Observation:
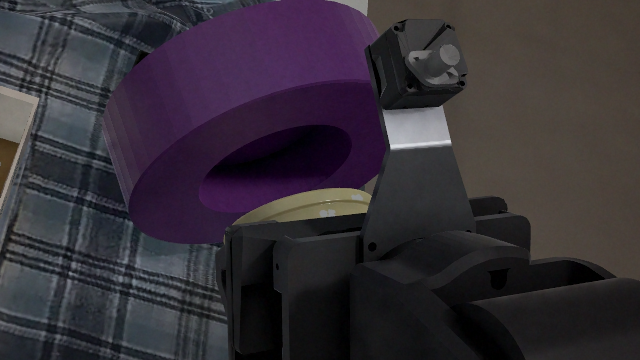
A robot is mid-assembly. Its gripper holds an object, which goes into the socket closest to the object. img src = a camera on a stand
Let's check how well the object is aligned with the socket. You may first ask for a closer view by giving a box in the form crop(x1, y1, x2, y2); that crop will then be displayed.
crop(90, 0, 420, 330)
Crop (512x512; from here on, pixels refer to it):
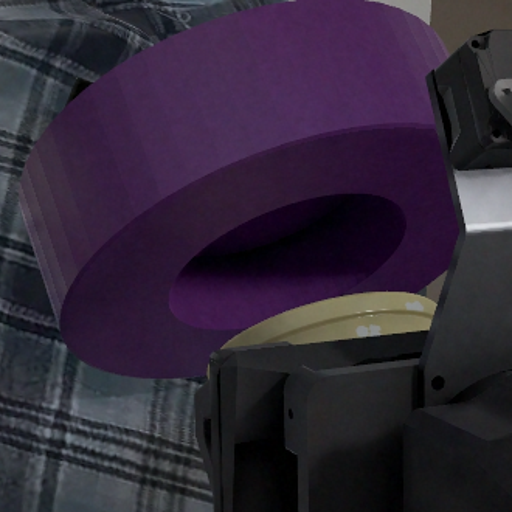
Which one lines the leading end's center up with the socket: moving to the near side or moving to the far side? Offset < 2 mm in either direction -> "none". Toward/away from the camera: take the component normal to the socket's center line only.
far side
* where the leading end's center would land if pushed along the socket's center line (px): (285, 245)
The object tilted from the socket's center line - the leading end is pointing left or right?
right
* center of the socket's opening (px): (289, 265)
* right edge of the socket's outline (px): (406, 218)
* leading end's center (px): (324, 341)
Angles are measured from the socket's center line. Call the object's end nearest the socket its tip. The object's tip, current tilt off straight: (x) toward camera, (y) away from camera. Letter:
x
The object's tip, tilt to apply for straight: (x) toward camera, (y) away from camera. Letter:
y
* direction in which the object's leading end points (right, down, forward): [-0.26, -0.90, 0.36]
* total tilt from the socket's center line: 7 degrees
